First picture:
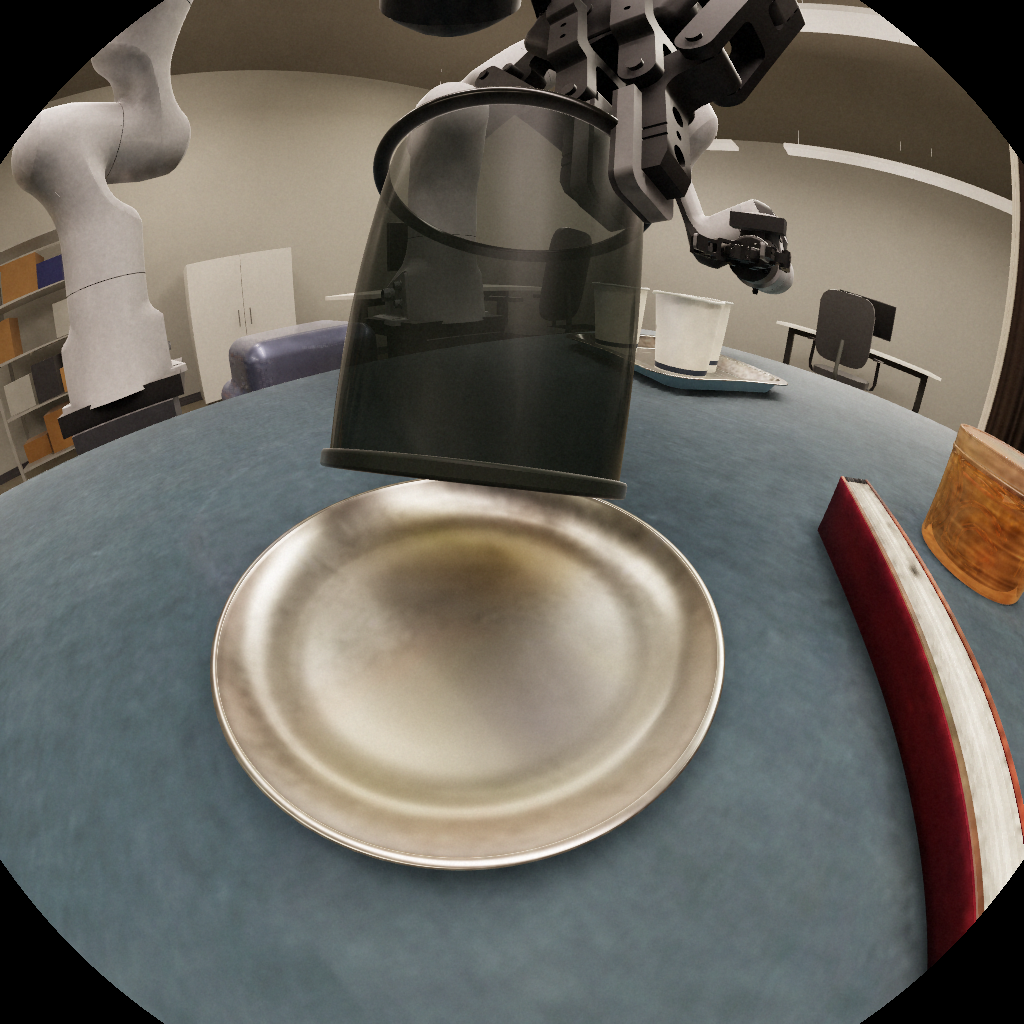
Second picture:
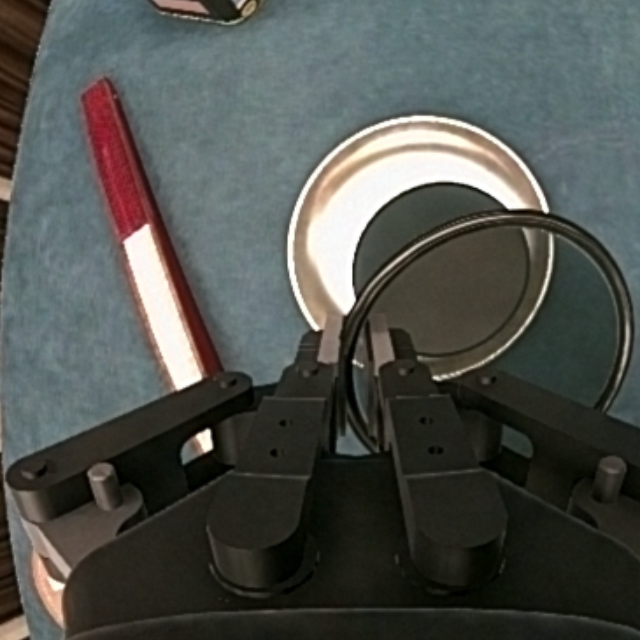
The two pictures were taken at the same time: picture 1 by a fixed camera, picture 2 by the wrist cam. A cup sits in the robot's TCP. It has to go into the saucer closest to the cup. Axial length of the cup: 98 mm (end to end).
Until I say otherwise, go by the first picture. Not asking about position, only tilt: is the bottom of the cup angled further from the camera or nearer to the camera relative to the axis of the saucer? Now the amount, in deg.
26° nearer
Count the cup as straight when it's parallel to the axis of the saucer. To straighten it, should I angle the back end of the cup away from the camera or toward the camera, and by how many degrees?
Toward the camera, 26 degrees
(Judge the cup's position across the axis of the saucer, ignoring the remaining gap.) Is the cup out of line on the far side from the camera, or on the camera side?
On the far side from the camera, 21.5 mm.
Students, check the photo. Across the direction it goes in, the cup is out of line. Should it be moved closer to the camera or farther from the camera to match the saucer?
Closer
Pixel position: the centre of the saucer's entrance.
(460, 593)
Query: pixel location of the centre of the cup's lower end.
(472, 480)
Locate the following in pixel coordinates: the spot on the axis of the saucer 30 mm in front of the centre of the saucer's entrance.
(455, 495)
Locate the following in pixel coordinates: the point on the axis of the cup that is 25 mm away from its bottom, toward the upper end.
(483, 393)
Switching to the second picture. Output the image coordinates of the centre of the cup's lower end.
(441, 271)
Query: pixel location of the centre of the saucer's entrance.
(417, 243)
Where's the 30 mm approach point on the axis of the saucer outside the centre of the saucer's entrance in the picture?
(409, 233)
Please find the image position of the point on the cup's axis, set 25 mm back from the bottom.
(453, 289)
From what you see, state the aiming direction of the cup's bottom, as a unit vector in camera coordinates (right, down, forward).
[0.00, -0.25, 0.97]
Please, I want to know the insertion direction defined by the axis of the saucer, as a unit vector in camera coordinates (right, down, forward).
[0.26, 0.15, 0.95]
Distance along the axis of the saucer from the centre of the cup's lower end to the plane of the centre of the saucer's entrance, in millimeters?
22.3 mm
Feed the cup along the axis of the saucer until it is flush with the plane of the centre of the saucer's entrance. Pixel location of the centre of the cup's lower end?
(445, 276)
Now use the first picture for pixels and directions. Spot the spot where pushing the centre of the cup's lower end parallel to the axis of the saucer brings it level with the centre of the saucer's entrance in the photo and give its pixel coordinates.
(474, 545)
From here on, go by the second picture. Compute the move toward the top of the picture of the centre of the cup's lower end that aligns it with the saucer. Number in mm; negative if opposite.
17.3
